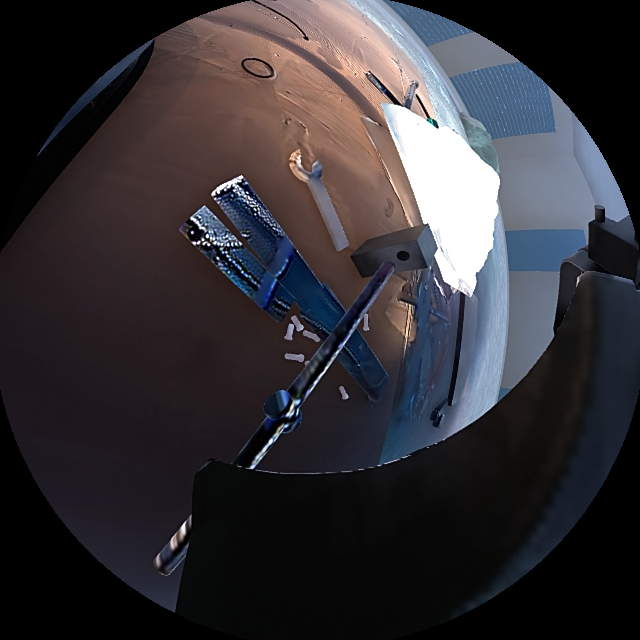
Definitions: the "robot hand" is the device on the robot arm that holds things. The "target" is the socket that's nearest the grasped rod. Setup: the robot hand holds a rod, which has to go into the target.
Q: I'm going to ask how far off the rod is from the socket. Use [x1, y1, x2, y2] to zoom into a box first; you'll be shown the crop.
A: [340, 210, 440, 310]
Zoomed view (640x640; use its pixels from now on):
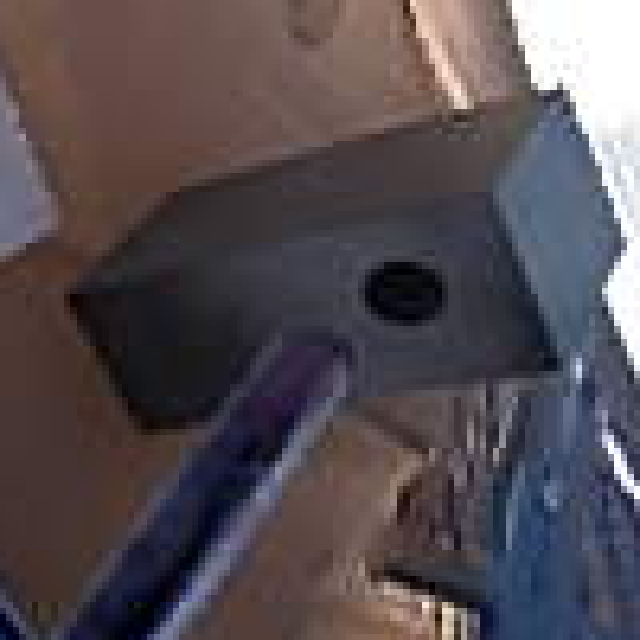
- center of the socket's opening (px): (404, 293)
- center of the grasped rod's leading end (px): (312, 356)
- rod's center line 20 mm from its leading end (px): (232, 476)
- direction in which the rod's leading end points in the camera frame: [0.54, -0.67, 0.51]
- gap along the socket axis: 21 mm
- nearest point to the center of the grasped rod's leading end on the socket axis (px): (330, 397)
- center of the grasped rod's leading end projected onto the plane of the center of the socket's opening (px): (388, 255)

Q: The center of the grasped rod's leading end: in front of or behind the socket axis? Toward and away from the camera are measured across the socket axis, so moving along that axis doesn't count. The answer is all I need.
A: in front

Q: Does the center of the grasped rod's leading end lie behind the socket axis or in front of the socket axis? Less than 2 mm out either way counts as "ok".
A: in front

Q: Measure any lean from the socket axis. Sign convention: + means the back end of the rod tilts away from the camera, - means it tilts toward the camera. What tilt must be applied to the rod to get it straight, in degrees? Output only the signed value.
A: +3

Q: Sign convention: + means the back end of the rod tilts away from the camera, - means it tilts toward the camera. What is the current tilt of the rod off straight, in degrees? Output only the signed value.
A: -3

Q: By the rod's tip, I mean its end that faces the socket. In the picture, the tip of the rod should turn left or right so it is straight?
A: right

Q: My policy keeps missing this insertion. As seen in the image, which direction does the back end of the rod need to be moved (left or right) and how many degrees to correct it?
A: Left, 2 degrees
